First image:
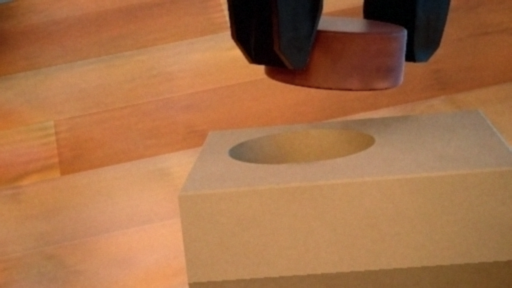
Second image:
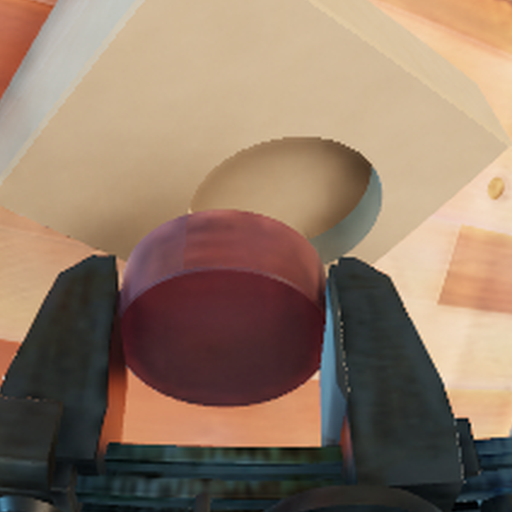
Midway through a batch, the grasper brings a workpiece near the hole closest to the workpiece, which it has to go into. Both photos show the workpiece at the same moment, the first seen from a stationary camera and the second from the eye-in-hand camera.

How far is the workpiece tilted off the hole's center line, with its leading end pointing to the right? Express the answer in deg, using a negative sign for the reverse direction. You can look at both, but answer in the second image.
6

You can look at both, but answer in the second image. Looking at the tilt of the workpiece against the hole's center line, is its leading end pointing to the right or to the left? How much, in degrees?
6° right

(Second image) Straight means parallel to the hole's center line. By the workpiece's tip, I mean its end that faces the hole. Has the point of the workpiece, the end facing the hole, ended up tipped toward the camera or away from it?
Away from it

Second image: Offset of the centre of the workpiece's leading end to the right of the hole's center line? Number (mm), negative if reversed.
-15.4

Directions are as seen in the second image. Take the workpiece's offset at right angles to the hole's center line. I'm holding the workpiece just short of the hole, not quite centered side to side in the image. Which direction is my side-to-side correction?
Rightward.

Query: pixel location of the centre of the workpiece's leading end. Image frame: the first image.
(332, 79)

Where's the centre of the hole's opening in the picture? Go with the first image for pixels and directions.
(301, 145)

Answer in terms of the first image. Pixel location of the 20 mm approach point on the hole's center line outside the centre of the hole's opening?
(295, 77)

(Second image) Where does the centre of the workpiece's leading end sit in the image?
(224, 284)

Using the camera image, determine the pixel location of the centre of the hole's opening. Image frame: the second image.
(287, 213)

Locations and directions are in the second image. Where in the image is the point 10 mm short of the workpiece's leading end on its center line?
(223, 320)

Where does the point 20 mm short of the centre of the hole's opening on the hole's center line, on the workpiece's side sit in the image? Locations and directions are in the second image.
(303, 283)

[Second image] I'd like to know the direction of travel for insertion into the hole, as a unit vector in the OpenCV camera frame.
[-0.07, -0.61, 0.79]

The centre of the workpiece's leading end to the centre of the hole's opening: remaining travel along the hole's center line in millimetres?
16.8 mm

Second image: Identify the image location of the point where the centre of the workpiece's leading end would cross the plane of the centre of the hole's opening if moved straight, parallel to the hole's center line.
(216, 226)

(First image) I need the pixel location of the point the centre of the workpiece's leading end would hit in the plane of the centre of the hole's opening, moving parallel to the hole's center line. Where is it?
(337, 134)

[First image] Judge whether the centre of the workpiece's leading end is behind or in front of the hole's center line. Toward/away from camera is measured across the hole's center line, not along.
behind

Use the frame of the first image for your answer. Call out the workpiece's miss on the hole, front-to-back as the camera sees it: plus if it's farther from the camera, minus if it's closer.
+11.1 mm

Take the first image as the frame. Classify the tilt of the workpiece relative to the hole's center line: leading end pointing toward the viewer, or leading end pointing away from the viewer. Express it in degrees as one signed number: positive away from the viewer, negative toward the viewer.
0
